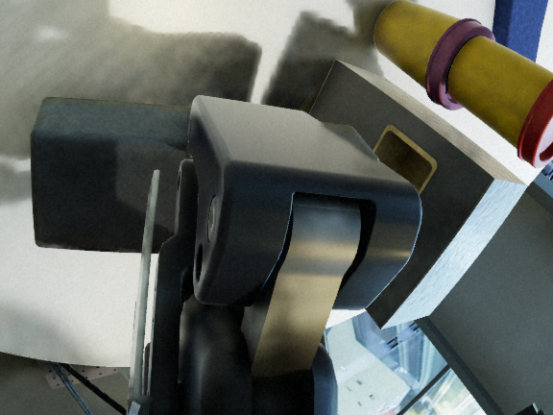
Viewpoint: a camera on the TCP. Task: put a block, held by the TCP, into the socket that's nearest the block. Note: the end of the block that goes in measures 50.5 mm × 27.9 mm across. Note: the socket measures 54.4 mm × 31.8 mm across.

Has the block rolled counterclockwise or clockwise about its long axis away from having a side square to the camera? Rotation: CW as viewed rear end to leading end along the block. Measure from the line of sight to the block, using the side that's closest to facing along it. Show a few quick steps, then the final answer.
Across its leading end, its midline runs from (327, 234) to (368, 141)
Square to the camera, that would run from (343, 248) to (349, 133)
So it's rolled about 36° clockwise
Final answer: clockwise
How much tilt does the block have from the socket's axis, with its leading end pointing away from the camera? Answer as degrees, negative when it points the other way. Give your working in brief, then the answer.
Leading end at (347, 191)
50 mm back along its center line: (235, 185)
If it were straight, that would be at (254, 183)
The difference has a component of 23.7 px away from the camera
At about 1.58 px/mm, that's 23.7 / 1.58 = 15.0 mm
Its rear end leans asin(15.0 / 50) = 17° that way, so its leading end points towards the camera
Final answer: -17
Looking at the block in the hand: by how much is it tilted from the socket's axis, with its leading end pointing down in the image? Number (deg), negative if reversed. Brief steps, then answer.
Leading end at (347, 191)
50 mm back along its center line: (235, 185)
If it were straight, that would be at (254, 183)
The difference has a component of 3.8 px down in the image
At about 2.71 px/mm, that's 3.8 / 2.71 = 1.4 mm
Its rear end leans asin(1.4 / 50) = 2° that way, so its leading end points up in the image
Final answer: -2
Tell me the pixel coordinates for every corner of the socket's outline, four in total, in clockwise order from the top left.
(388, 128), (434, 166), (371, 261), (334, 218)
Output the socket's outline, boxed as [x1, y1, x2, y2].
[334, 128, 434, 261]
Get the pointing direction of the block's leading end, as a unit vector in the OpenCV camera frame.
[0.97, 0.06, 0.23]
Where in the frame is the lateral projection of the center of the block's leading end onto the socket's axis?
(346, 192)
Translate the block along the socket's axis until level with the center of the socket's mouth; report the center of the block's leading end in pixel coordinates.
(381, 194)
